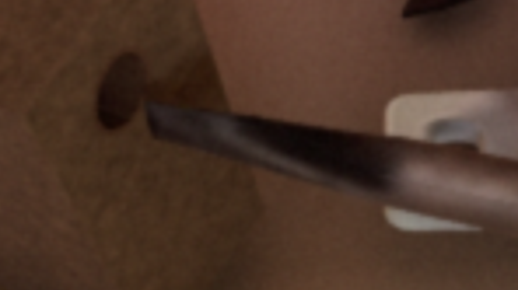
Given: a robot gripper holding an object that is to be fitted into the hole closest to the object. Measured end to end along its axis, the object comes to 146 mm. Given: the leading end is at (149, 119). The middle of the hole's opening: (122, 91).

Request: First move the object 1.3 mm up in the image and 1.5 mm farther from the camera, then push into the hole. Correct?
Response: Not yet. That move goes the wrong way. Swing the object's back end 5.5 degrees down in the image and 7.3 degrees closer to the camera, pivoting on its leading end. Shift the object 1.3 mm up in the image and 1.5 mm closer to the camera. Then guide it straight in.
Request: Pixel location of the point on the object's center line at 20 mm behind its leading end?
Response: (405, 174)
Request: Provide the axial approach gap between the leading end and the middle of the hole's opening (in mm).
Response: 2.3 mm
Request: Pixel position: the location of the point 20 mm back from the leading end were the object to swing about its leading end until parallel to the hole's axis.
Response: (382, 198)
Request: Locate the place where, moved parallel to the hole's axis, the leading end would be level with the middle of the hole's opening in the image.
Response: (126, 111)
